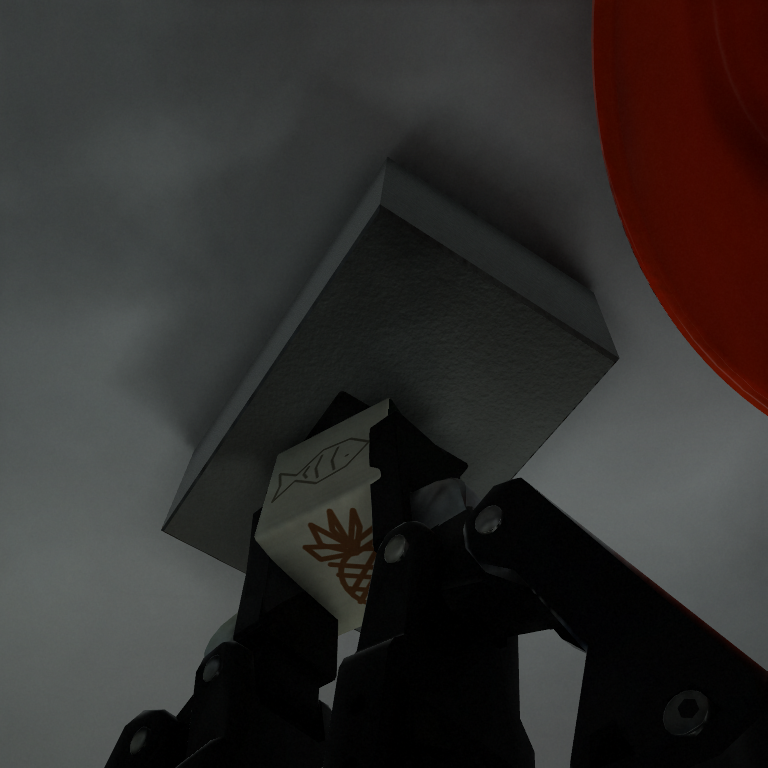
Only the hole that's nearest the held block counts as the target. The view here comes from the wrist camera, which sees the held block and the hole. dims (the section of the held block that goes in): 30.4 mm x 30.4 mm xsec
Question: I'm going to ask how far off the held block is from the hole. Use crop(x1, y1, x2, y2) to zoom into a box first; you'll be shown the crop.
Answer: crop(150, 260, 530, 640)
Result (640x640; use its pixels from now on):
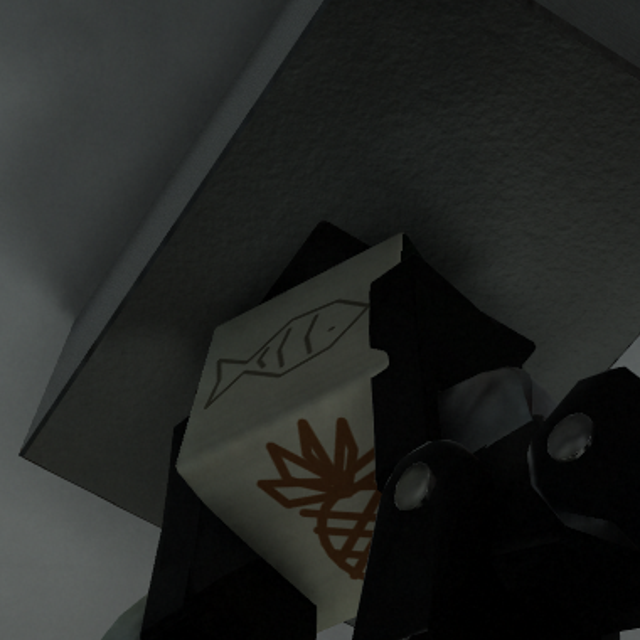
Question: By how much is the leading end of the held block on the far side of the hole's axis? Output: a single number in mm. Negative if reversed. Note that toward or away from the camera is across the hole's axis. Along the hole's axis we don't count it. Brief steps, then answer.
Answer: Leading end at [367, 362], hole at [362, 371]
Gap along the axis ≈ 1.1 mm
Pushed straight in, it lands at [368, 357]
Its miss has a component of 14.3 px towards the camera
Scale that way ≈ 6.05 px/mm
Offset = 14.3 / 6.05 = 2.4 mm
=> -2.4
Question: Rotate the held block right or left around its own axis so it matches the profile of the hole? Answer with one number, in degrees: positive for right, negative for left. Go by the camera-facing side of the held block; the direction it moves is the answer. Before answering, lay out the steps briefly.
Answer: Across its leading end, its midline runs from [274, 407] to [464, 314]
Matched to the hole, that would run from [309, 436] to [429, 283]
So it's rolled about 25° right
=> -25
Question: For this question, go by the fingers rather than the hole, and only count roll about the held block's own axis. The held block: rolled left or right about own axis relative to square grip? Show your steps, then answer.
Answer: Across its leading end, its midline runs from [274, 407] to [464, 314]
Square in the fingers, that would run from [284, 417] to [455, 303]
So it's rolled about 8° right
=> Right
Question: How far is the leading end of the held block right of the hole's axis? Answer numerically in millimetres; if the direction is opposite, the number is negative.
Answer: 0.5
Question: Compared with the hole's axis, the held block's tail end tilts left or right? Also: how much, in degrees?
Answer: 1 degree left
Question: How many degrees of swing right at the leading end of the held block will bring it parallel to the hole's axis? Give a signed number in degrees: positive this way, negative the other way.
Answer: -1
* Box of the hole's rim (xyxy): [191, 218, 539, 508]
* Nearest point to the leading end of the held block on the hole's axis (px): [362, 375]
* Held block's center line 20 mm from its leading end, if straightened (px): [357, 454]
